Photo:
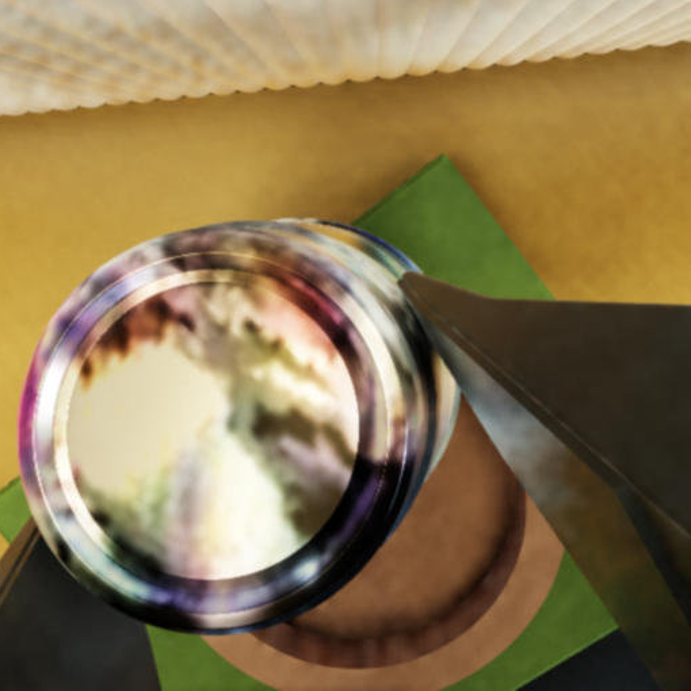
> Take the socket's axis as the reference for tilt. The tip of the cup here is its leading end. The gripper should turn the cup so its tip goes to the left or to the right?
So the tip goes to the left.
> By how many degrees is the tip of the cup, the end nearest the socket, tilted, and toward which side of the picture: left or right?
5° to the right
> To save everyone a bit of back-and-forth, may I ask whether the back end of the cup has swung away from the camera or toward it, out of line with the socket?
Toward
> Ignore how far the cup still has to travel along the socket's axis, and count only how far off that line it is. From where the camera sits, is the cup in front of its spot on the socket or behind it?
in front
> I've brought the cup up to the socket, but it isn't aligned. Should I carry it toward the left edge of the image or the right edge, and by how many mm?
The right edge, 16.9 mm
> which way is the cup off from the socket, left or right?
left
